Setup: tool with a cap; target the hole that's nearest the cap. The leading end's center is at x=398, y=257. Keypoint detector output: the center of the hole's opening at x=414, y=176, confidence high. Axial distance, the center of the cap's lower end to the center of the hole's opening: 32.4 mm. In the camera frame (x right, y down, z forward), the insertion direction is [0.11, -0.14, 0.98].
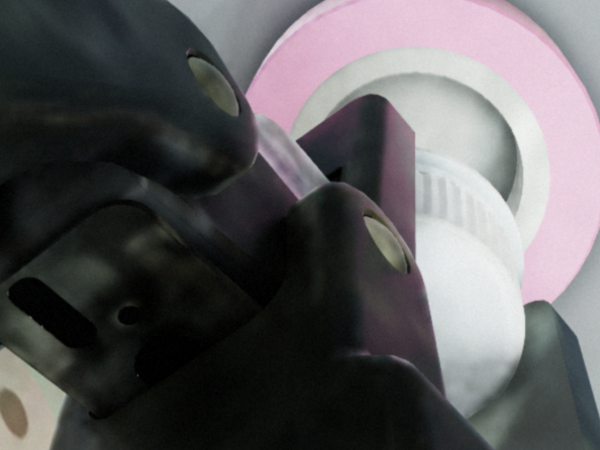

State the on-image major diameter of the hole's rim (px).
216 px
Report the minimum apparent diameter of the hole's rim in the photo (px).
206 px
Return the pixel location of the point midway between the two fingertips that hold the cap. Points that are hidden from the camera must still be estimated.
x=400, y=267
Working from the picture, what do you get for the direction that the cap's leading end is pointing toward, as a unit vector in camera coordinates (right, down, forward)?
[0.11, -0.26, 0.96]
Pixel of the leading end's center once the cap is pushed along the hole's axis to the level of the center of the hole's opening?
x=399, y=177
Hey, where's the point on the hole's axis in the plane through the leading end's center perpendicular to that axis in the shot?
x=417, y=256
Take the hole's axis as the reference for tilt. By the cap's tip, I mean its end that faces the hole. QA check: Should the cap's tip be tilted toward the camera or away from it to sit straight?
The tip should be tilted 7° away from the camera.
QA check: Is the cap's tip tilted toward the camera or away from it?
The tip is tilted 7° toward the camera.
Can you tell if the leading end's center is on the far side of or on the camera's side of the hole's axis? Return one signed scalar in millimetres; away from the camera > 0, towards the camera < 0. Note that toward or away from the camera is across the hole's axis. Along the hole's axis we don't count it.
0.2
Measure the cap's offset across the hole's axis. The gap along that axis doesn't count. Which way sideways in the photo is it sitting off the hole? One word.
left
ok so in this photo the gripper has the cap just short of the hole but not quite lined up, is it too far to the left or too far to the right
too far to the left
